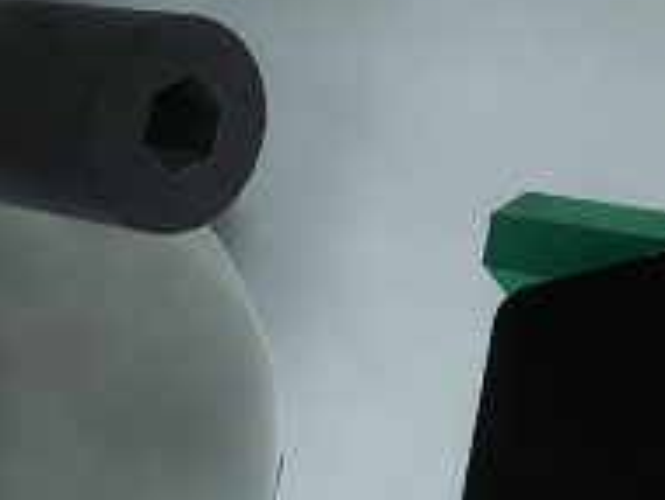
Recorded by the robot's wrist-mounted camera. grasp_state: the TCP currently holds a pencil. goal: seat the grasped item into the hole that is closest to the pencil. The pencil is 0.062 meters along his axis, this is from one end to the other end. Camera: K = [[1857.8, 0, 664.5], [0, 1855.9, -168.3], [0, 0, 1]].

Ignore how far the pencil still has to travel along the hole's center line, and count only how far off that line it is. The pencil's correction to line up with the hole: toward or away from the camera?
Toward
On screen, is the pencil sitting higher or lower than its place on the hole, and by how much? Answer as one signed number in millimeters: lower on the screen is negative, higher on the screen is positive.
-5.5 mm
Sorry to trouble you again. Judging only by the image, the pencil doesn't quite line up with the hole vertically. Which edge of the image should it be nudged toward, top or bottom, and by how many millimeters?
Top, 5.5 mm
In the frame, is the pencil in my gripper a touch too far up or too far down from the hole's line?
down
